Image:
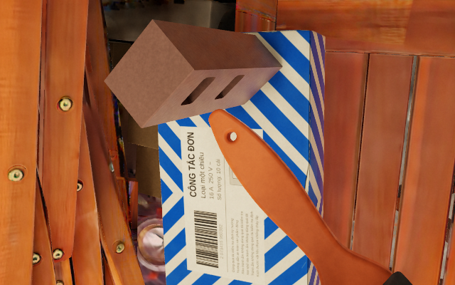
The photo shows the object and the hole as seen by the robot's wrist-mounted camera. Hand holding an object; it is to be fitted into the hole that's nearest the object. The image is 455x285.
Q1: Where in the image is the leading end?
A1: (213, 112)
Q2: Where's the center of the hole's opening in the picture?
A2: (198, 91)
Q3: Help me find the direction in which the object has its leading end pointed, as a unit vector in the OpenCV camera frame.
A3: [-0.62, -0.77, 0.16]
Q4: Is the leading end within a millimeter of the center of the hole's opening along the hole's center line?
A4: no
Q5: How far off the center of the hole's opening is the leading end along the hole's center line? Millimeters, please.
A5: 13.6 mm
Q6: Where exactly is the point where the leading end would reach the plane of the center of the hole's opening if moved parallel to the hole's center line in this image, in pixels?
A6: (196, 91)
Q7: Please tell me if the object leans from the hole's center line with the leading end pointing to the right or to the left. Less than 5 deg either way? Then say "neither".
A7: neither
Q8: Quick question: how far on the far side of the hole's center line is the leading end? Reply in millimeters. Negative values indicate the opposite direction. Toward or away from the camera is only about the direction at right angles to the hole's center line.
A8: -1.6
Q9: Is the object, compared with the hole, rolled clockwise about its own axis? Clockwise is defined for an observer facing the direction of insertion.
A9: yes
